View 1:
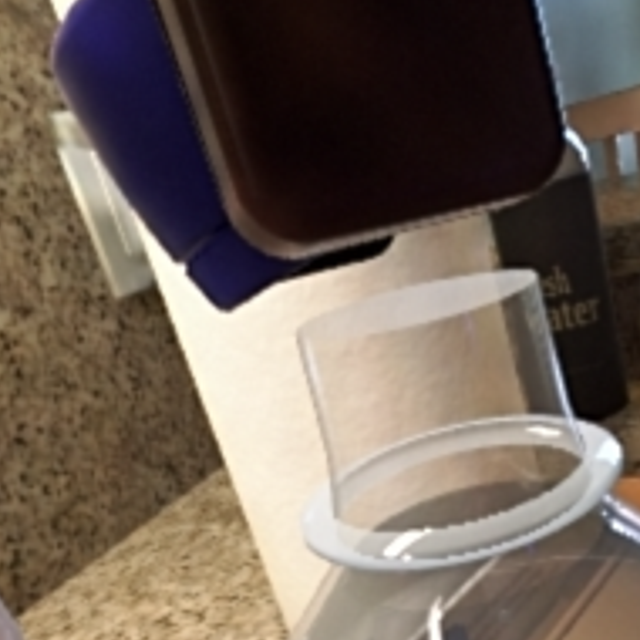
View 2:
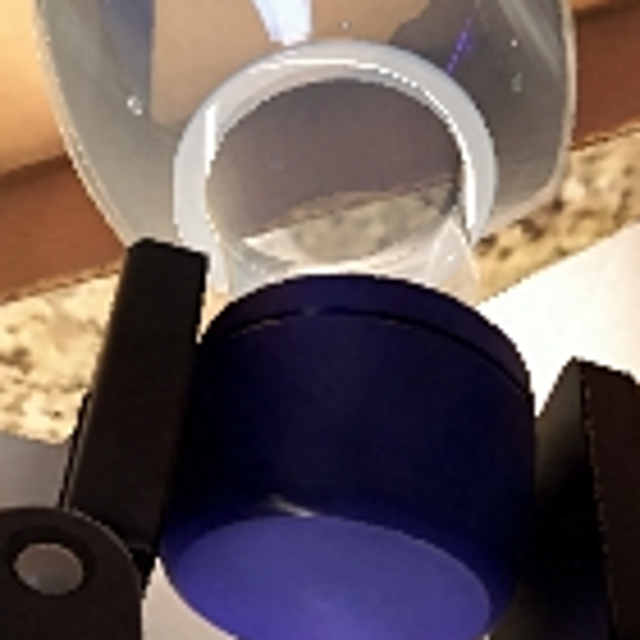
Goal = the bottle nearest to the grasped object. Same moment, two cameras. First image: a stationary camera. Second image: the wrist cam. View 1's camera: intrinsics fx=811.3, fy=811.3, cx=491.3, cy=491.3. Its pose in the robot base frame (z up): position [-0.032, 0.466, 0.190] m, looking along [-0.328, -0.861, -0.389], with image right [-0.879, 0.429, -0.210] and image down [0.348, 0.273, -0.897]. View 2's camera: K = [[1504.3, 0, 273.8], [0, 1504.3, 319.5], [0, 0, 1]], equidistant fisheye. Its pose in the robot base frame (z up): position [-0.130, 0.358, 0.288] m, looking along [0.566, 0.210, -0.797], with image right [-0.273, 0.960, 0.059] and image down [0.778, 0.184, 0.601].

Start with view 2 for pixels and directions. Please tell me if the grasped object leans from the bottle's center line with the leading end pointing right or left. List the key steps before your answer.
Leading end at (364, 377)
20 mm back along its center line: (335, 575)
If it were straight, that would be at (390, 538)
The difference has a component of 61.3 px left
At about 12.55 px/mm, that's 61.3 / 12.55 = 4.9 mm
Its rear end leans asin(4.9 / 20) = 14° that way, so its leading end points right
Answer: right
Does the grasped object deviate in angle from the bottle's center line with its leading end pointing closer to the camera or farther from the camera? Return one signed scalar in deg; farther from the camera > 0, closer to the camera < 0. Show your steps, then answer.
If it were straight, the grasped object would be seen about 40° from end-on
It's seen about 54° from end-on
Its rear end leans 54 - 40 = 14° farther from the camera, so its leading end points closer to the camera
Answer: -14
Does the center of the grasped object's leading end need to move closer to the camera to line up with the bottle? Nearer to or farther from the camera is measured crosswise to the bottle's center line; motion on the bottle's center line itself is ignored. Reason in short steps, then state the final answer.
View 2: leading end at (364, 377), bottle at (354, 296)
View 1: leading end at (366, 221), bottle at (415, 301)
Let g be the gap along the axis, d the offset away from view 2's camera, and s the offset to the right in view 2
s ≈ -0.4 mm
In view 2 it looks 7.2 mm out along the axis: 0.6 g + 0.8 d = 7.2
In view 1 it looks 7.5 mm out along the axis: 0.99 g - 0.11 d - 0.11 s = 7.5
Solving: g = 7.9 mm, d = 3.1 mm
Answer: yes
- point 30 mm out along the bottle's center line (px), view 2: (394, 529)
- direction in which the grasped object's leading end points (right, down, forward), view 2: [0.15, -0.78, 0.61]
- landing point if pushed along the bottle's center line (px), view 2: (355, 323)
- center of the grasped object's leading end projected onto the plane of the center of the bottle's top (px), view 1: (389, 310)
